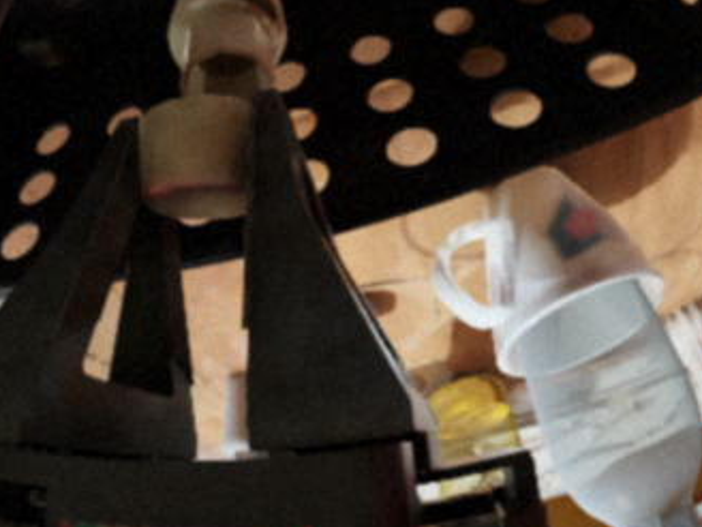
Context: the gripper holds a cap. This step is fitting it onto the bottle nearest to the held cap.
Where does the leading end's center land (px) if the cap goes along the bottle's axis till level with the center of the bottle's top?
(203, 85)
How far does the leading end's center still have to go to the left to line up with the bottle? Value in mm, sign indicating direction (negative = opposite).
-5.5
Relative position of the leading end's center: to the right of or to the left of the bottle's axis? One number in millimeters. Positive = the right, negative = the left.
-5.5
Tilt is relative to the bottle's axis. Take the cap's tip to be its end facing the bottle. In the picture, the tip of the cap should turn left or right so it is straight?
right
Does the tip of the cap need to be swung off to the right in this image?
Yes.
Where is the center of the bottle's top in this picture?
(227, 85)
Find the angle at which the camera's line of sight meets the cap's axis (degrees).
64
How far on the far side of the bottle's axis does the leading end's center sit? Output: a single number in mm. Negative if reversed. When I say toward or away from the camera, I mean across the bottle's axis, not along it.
0.2
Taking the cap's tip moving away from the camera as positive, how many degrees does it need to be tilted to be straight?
24°
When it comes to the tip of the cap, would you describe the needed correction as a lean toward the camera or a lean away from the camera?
Away
